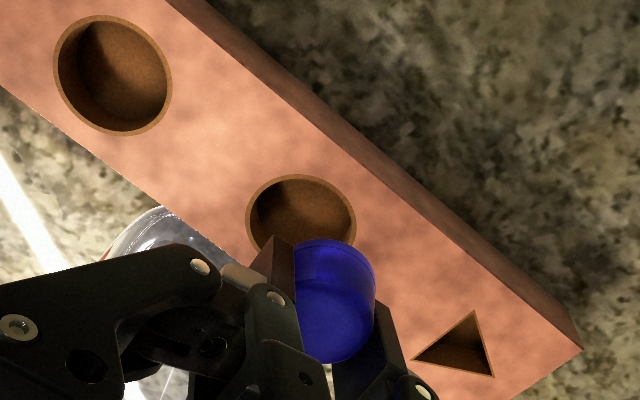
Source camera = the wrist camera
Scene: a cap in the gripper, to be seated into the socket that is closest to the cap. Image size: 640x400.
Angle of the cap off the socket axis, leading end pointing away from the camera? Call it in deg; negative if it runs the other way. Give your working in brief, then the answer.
If it were straight, the cap would be seen about 35° from end-on
It's seen about 35° from end-on
Its rear end leans 35 - 35 = 0°
Final answer: 0
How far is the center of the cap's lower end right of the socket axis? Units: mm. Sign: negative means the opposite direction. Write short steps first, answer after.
Leading end at [325, 281], socket at [300, 225]
Gap along the axis ≈ 30.8 mm
Pushed straight in, it lands at [333, 231]
Its miss has a component of 33.4 px right
Scale that way ≈ 2.84 px/mm
Offset = 33.4 / 2.84 = 11.8 mm
Final answer: +11.8
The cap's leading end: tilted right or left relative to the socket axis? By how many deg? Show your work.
Leading end at [325, 281]
20 mm back along its center line: [318, 323]
If it were straight, that would be at [318, 322]
The difference has a component of 0.0 px left
At about 3.64 px/mm, that's 0.0 / 3.64 = 0.0 mm
Its rear end leans asin(0.0 / 20) = 0° that way
Final answer: 0°
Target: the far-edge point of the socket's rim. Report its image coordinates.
[292, 267]
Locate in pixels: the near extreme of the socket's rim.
[309, 180]
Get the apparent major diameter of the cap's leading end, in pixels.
101 px
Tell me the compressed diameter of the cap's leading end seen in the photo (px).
83 px
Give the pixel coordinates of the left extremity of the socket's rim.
[250, 214]
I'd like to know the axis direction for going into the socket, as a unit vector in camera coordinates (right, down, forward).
[0.10, -0.44, 0.89]
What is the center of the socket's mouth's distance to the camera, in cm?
20.8 cm
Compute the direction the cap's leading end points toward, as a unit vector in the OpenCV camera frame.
[0.10, -0.45, 0.89]
